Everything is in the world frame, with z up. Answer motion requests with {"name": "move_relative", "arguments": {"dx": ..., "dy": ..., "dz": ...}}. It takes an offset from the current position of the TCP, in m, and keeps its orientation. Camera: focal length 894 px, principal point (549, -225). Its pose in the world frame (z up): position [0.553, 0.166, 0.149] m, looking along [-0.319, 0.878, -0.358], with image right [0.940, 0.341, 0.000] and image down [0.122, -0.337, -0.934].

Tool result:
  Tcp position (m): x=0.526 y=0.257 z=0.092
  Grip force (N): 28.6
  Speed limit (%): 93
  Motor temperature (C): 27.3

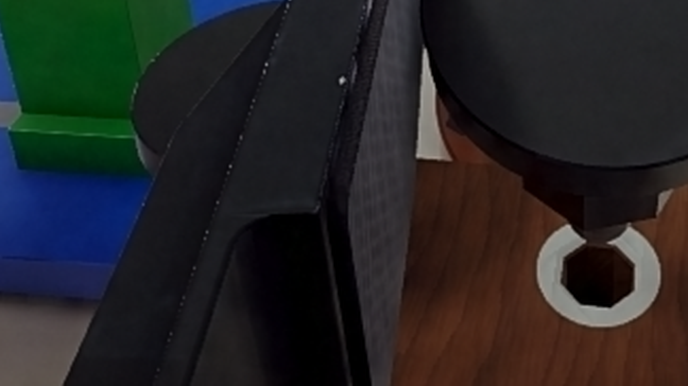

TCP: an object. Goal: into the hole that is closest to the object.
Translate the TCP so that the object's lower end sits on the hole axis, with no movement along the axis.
{"name": "move_relative", "arguments": {"dx": -0.001, "dy": 0.006, "dz": 0.000}}
